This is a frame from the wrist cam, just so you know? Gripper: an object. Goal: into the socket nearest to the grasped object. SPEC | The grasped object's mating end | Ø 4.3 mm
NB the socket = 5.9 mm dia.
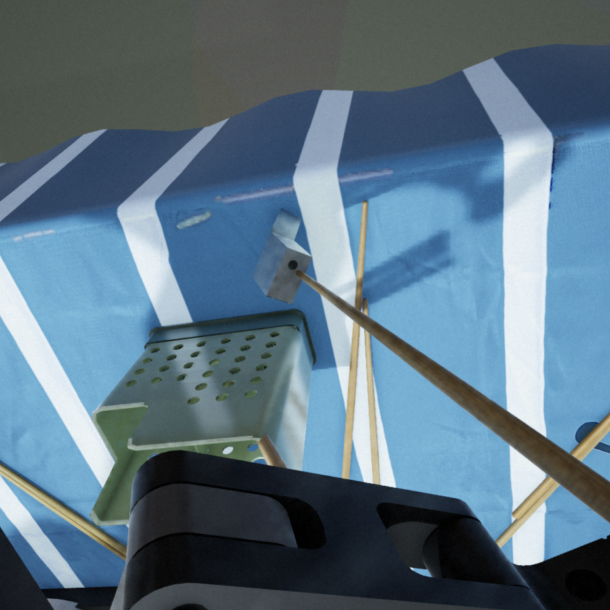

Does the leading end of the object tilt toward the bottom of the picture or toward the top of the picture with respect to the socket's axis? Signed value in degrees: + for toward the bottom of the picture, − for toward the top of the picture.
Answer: 3

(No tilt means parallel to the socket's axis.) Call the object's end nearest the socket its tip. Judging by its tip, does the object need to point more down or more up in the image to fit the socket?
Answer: up

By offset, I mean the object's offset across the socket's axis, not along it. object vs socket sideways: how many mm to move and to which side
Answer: 2.0 mm, left

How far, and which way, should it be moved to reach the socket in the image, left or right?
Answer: 2.0 mm left

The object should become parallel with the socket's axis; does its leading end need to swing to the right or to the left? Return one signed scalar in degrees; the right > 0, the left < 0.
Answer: 2

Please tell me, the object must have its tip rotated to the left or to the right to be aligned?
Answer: To the right.
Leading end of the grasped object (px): (297, 272)
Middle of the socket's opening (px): (292, 265)
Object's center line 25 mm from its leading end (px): (312, 283)
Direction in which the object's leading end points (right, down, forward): [-0.38, -0.34, 0.86]
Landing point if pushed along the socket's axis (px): (296, 270)

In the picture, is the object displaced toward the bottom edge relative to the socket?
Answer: Yes
